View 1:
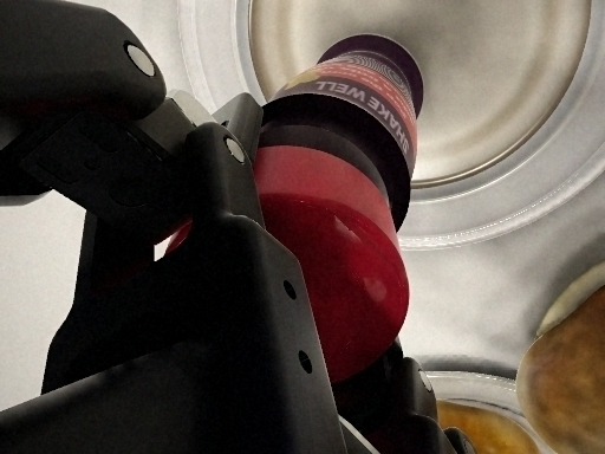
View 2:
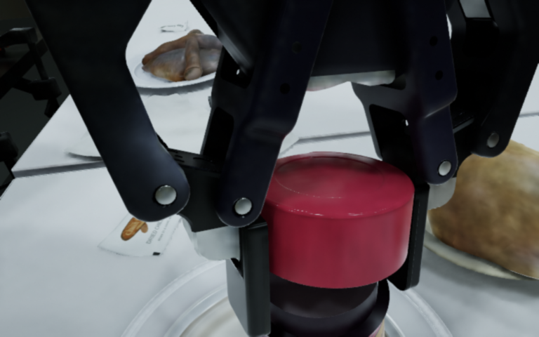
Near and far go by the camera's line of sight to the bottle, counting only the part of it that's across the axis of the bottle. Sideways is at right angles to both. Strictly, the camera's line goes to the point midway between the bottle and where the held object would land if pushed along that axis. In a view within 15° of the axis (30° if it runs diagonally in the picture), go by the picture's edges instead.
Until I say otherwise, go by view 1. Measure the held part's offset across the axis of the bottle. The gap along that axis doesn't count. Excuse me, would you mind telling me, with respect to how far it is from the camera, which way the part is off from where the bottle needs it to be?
Too far from the camera
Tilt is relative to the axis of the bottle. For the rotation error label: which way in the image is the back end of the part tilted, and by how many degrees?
Right, 13°
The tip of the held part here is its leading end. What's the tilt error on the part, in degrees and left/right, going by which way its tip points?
13° left
